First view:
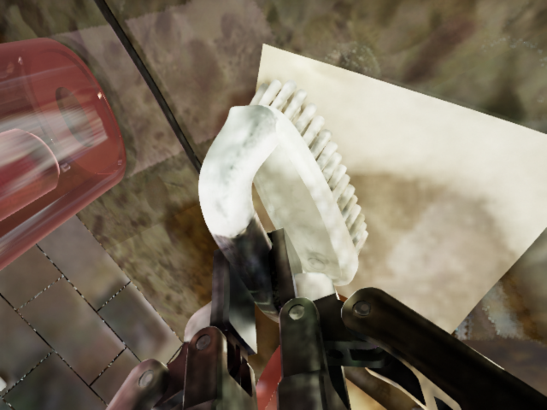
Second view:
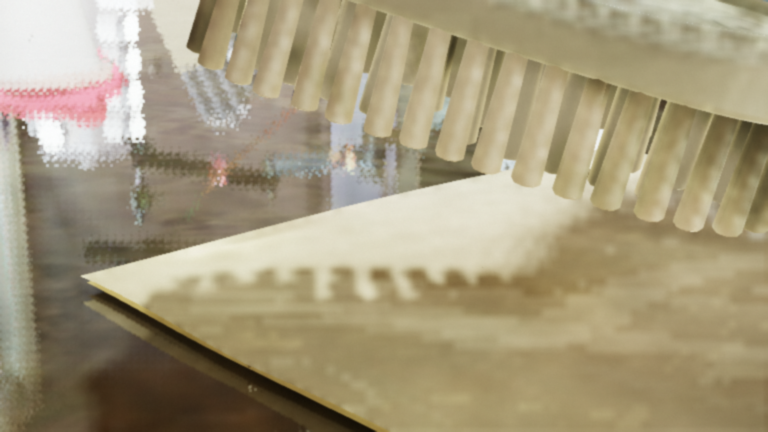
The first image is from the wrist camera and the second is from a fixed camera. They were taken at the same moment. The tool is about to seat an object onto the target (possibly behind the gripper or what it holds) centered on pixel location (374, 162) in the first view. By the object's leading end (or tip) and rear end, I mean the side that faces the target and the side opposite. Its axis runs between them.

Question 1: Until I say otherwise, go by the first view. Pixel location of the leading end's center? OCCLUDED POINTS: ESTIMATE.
(317, 173)

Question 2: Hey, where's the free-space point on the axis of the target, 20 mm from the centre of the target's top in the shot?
(365, 180)

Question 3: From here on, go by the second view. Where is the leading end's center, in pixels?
(470, 121)

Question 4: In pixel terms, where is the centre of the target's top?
(528, 231)

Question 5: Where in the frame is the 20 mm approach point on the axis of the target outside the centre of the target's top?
(533, 130)

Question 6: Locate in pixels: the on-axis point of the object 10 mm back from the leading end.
(484, 67)

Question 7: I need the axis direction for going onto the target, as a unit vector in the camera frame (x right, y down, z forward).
[-0.01, 0.96, 0.28]

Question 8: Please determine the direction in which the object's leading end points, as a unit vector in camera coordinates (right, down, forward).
[-0.19, 0.85, 0.50]

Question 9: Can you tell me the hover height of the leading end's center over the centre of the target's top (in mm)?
25

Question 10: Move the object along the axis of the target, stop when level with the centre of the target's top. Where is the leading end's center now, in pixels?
(466, 260)

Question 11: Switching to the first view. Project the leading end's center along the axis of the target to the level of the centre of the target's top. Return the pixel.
(333, 153)

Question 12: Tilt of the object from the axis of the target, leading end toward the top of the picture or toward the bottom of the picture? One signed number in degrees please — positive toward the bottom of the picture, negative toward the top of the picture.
-17

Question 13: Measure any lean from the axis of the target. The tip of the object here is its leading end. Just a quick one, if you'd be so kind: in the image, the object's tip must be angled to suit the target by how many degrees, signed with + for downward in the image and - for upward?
+17°

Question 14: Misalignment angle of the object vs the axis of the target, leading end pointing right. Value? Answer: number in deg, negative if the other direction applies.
5
